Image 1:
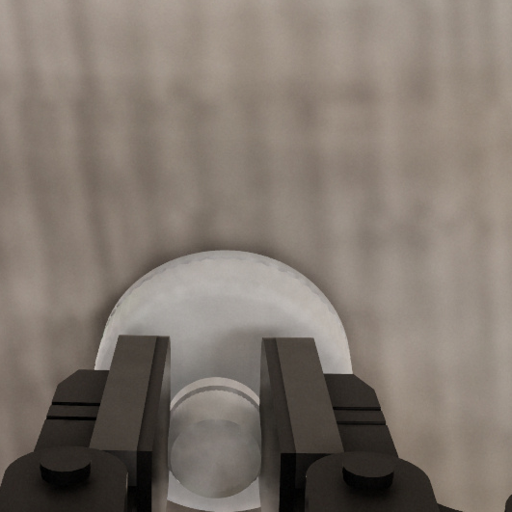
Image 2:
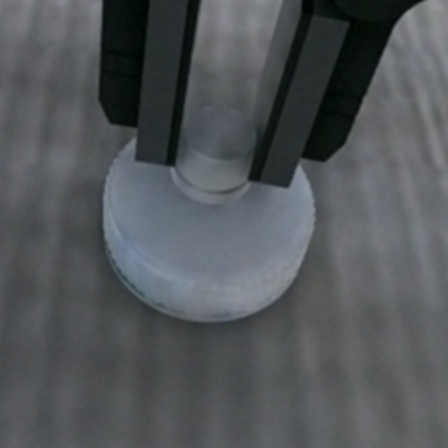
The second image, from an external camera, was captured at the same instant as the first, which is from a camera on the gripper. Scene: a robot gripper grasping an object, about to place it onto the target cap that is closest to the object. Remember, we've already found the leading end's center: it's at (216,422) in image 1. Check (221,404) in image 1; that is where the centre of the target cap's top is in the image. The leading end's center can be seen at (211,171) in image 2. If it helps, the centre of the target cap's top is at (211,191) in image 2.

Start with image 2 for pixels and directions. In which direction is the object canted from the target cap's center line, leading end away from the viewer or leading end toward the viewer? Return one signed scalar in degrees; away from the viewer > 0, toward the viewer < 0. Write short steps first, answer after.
If it were straight, the object would be seen about 38° from end-on
It's seen about 39° from end-on
Its back end leans 39 - 38 = 1° away from the viewer, so its leading end points toward the viewer
Final answer: -1
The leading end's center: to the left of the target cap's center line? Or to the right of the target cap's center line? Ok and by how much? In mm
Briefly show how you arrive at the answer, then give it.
Leading end at (211,171), target cap at (211,191)
Gap along the axis ≈ 5.5 mm
Pushed straight on, it lands at (208,190)
Its miss has a component of 3.5 px to the left
Scale that way ≈ 5.6 px/mm
Offset = 3.5 / 5.6 = 0.6 mm
Final answer: left, 0.6 mm
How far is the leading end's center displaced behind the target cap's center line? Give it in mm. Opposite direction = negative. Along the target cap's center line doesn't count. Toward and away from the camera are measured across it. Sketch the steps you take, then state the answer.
Image 2: leading end at (211,171), target cap at (211,191)
Image 1: leading end at (216,422), target cap at (221,404)
Let g be the gap along the axis, d the offset away from image 2's camera, and s the offset to the right in image 2
s ≈ -0.6 mm
In image 2 it looks 3.3 mm out along the axis: 0.59 g + 0.81 d = 3.3
In image 1 it looks 2.5 mm out along the axis: 0.48 g - 0.88 d + 0.01 s = 2.5
Solving: g = 5.4 mm, d = 0.1 mm
Final answer: 0.1
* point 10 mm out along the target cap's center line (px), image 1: (219,439)
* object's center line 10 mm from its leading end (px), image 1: (215,458)
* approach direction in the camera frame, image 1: [0.05, -0.32, 0.94]
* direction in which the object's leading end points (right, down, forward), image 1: [0.04, -0.30, 0.95]
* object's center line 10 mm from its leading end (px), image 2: (219,133)
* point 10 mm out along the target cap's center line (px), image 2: (218,156)
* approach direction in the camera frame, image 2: [-0.12, 0.65, 0.75]
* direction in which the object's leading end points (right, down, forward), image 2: [-0.13, 0.66, 0.74]
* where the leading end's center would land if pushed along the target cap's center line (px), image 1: (217,403)
